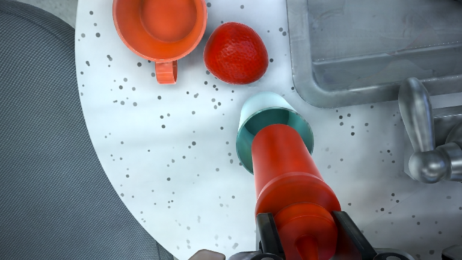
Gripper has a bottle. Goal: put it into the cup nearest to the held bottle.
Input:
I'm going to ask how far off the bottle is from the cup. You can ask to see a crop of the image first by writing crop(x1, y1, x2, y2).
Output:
crop(160, 60, 360, 260)
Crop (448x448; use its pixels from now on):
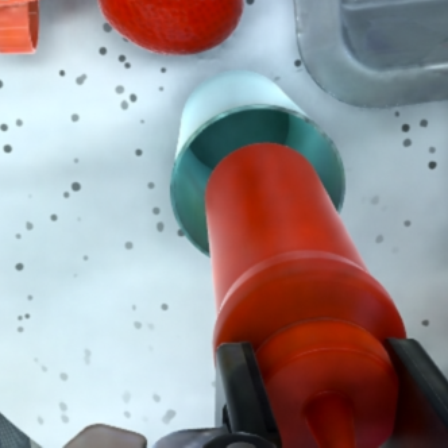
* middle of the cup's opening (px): (257, 190)
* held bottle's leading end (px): (261, 194)
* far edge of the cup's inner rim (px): (281, 262)
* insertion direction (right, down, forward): [-0.01, -0.31, 0.95]
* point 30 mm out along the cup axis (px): (271, 232)
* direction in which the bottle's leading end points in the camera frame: [-0.02, -0.39, 0.92]
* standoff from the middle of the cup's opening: 4 mm
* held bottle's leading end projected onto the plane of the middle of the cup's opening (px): (260, 189)

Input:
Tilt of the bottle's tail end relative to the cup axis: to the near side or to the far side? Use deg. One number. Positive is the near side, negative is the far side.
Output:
-5

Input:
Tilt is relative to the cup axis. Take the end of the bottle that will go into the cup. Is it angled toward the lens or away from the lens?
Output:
Toward the lens
